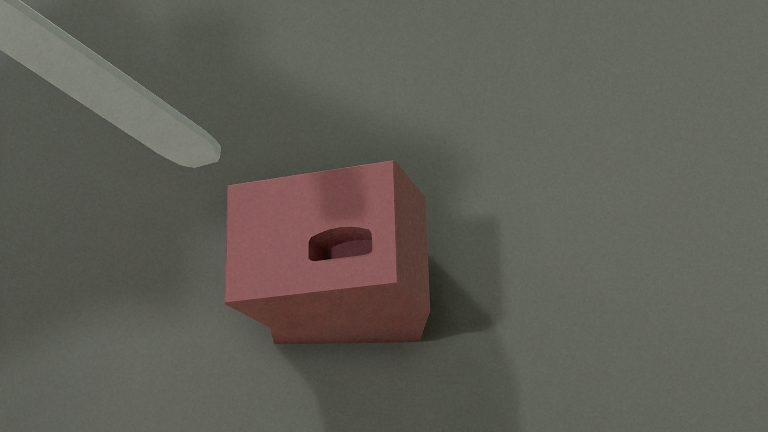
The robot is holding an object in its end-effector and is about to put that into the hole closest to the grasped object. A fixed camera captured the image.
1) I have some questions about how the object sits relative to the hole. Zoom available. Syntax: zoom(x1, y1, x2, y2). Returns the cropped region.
zoom(20, 0, 440, 420)
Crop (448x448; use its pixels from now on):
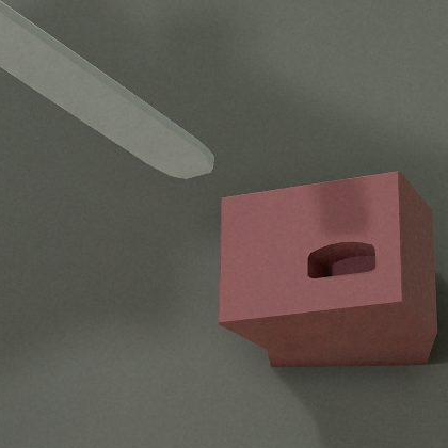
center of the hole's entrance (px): (341, 258)
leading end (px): (199, 170)
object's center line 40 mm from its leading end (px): (33, 58)
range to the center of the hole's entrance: 24.3 cm
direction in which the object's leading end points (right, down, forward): [0.49, 0.38, 0.78]
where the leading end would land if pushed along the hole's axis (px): (312, 258)
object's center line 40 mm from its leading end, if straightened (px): (72, 71)
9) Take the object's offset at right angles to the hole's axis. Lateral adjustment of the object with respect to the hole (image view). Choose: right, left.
Right
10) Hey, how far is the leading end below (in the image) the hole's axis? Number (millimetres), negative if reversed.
-0.7
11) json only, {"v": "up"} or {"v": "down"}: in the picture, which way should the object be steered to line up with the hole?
{"v": "down"}
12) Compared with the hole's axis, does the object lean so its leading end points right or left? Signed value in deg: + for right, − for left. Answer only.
11
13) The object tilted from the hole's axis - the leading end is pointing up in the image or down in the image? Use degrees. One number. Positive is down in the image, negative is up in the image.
6
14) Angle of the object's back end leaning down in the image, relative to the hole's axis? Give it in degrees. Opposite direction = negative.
-6
